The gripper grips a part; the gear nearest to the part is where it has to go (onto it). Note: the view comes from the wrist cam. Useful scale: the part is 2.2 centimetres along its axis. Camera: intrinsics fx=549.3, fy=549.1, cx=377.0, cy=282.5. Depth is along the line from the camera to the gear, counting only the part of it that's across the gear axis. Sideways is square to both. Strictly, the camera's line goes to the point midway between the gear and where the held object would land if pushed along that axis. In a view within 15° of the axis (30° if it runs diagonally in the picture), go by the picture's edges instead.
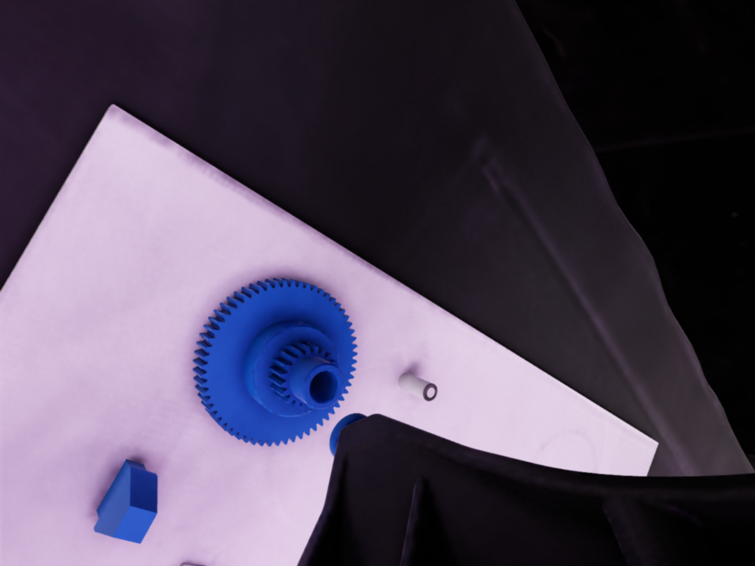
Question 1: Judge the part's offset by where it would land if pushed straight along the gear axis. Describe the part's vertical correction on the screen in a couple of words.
Move it up

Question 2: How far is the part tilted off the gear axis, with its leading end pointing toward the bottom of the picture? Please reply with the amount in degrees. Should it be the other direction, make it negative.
-1
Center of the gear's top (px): [324, 386]
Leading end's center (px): [351, 437]
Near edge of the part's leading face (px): [333, 426]
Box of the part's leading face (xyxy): [328, 412, 372, 461]
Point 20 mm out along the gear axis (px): [356, 405]
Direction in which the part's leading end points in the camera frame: [-0.54, -0.14, 0.83]
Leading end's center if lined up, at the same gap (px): [363, 409]
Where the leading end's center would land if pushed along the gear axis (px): [313, 411]
